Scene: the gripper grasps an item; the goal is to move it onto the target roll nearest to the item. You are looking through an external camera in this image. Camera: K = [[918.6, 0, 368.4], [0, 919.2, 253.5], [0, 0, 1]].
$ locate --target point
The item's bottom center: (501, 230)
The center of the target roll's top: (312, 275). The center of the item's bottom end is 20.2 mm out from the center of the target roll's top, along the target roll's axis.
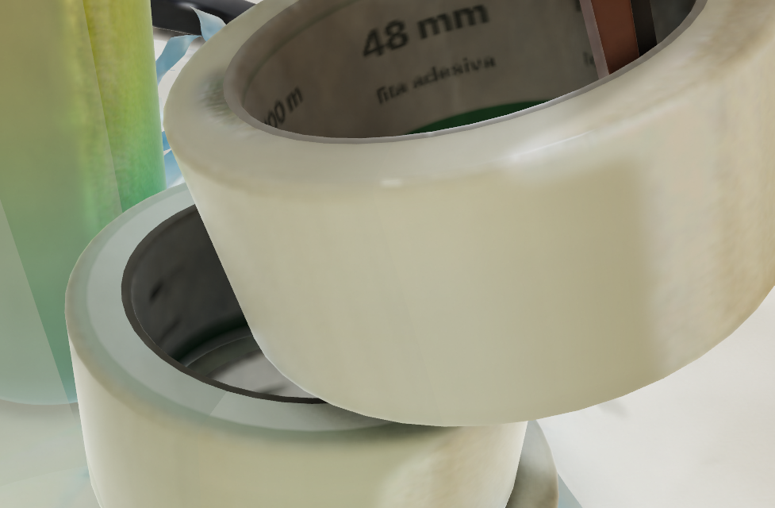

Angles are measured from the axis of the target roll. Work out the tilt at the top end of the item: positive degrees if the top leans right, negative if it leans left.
-18.4°
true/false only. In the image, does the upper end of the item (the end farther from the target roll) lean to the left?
true
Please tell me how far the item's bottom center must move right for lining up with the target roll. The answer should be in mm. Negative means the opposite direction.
-39
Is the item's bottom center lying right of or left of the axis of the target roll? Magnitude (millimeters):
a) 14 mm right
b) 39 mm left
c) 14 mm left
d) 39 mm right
d
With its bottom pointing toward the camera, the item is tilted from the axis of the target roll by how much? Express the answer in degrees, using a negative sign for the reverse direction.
-3.0
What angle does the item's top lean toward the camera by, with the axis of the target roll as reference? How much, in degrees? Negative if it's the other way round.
3.0
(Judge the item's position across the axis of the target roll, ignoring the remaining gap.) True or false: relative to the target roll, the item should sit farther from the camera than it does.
True
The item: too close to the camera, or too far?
Too close
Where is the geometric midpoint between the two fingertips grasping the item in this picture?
(732, 111)
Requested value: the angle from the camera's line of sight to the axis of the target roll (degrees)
54.8°
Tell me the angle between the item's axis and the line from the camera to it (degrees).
55.5°
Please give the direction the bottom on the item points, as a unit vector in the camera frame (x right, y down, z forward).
[0.26, 0.79, 0.56]
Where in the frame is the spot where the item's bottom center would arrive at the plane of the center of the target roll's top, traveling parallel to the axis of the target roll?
(487, 310)
